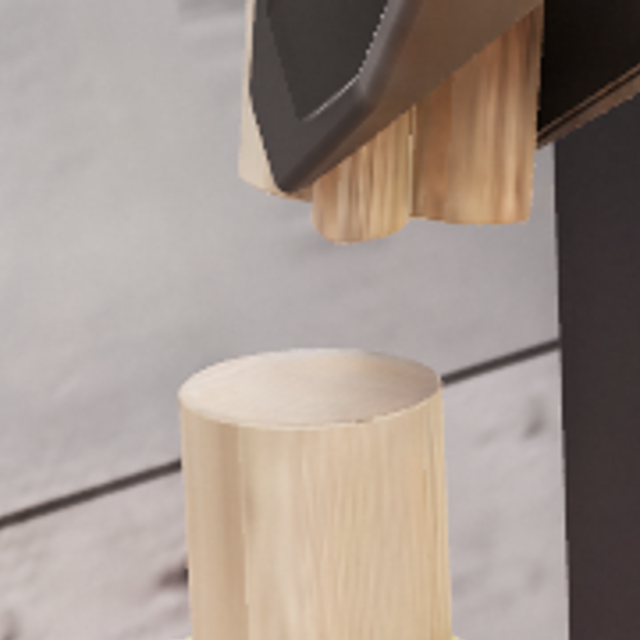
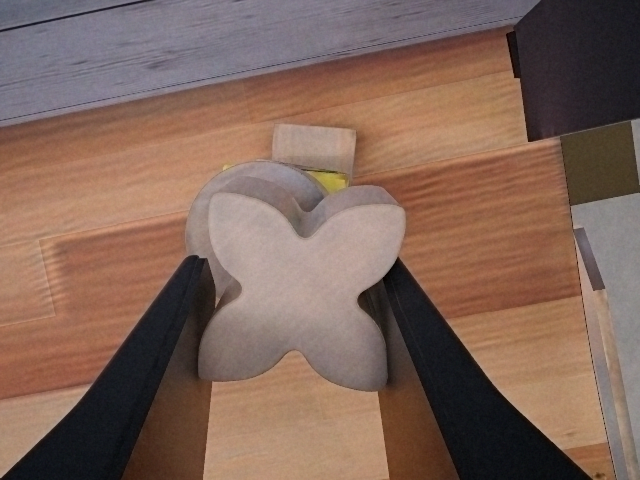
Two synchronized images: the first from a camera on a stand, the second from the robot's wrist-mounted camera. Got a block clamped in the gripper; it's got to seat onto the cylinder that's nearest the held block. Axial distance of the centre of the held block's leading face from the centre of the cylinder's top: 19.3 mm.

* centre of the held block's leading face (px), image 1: (383, 199)
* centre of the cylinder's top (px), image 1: (310, 386)
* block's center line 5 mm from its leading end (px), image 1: (386, 155)
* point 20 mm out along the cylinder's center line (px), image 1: (302, 205)
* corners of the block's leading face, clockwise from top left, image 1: (229, 177), (430, 154), (539, 222), (334, 247)
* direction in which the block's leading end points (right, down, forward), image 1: [-0.05, 0.93, 0.37]
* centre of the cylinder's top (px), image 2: (260, 237)
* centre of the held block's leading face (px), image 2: (302, 256)
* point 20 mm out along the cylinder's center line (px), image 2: (243, 247)
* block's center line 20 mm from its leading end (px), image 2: (300, 286)
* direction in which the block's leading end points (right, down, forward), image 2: [-0.01, -0.17, 0.99]
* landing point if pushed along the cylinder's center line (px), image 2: (310, 245)
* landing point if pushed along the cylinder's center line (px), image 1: (390, 373)
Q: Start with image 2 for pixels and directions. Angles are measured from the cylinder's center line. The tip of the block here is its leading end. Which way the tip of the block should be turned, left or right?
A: It should be turned to the right.
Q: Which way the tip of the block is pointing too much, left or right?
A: It points too much to the left.
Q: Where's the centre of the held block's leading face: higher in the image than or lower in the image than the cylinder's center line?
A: lower
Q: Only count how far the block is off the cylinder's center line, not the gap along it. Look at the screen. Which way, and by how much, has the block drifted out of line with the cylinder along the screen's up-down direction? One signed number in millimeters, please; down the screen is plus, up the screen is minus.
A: +1.5 mm
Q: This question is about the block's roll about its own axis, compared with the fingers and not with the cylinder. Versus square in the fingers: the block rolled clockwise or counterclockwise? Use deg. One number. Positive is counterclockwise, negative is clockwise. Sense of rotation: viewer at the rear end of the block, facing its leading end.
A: -5
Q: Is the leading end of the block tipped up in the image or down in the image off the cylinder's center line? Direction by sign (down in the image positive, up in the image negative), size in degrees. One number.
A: -5
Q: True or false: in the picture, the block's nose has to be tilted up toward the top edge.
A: False
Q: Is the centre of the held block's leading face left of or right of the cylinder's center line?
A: right
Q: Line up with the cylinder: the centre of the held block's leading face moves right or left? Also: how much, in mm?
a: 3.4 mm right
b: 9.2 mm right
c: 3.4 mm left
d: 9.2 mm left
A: d
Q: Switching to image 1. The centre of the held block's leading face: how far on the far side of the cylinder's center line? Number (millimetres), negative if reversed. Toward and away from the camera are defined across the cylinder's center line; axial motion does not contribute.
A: 3.6
